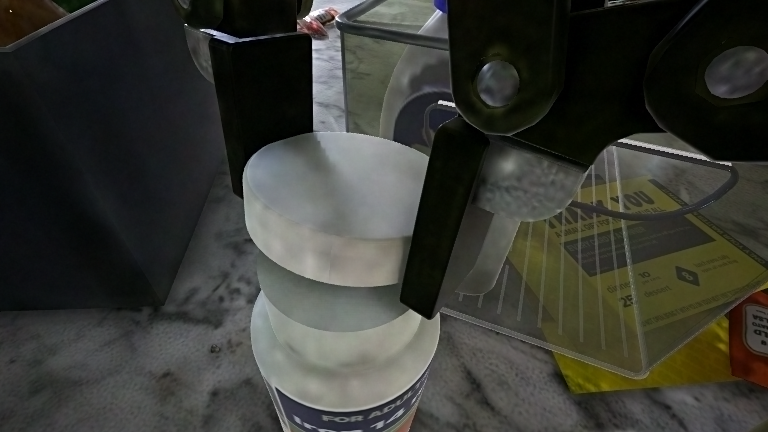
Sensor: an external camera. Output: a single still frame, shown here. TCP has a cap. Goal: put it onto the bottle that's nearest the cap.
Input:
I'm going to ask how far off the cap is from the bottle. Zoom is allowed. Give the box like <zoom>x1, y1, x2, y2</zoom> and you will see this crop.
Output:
<zoom>220, 142, 510, 432</zoom>
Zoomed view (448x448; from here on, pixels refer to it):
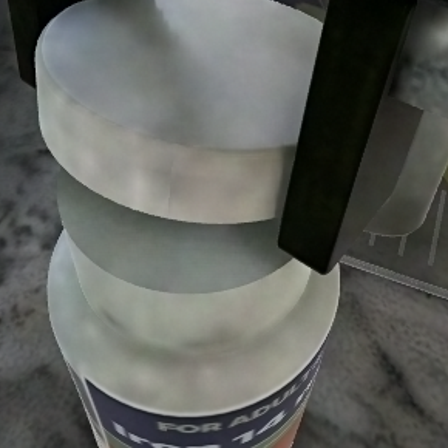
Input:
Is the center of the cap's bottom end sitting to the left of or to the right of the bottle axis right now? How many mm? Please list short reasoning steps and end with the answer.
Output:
Leading end at (204, 112), bottle at (196, 171)
Gap along the axis ≈ 7.1 mm
Pushed straight on, it lands at (203, 144)
Its miss has a component of 7.8 px to the right
Scale that way ≈ 6.45 px/mm
Offset = 7.8 / 6.45 = 1.2 mm
Final answer: 1.2 mm right
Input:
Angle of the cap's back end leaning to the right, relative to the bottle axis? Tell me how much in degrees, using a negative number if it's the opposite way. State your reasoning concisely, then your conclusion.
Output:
Leading end at (204, 112)
10 mm back along its center line: (212, 54)
If it were straight, that would be at (204, 59)
The difference has a component of 7.8 px to the right
At about 7.17 px/mm, that's 7.8 / 7.17 = 1.1 mm
Its back end leans asin(1.1 / 10) = 6° that way, so its leading end points to the left
Final answer: 6
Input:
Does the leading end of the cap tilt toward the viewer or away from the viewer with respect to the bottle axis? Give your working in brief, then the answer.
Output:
Leading end at (204, 112)
10 mm back along its center line: (212, 54)
If it were straight, that would be at (204, 59)
The difference has a component of 6.6 px away from the viewer
At about 4.4 px/mm, that's 6.6 / 4.4 = 1.5 mm
Its back end leans asin(1.5 / 10) = 9° that way, so its leading end points toward the viewer
Final answer: Toward
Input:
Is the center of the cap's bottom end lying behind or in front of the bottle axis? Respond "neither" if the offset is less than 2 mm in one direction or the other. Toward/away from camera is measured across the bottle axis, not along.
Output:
Behind
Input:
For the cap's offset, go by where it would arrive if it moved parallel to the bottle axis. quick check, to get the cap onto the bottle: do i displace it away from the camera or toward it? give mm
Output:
toward the camera, 5.5 mm
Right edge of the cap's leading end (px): (352, 125)
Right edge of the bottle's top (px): (328, 169)
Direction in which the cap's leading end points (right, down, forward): [-0.16, 0.82, 0.56]
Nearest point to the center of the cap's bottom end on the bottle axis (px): (195, 138)
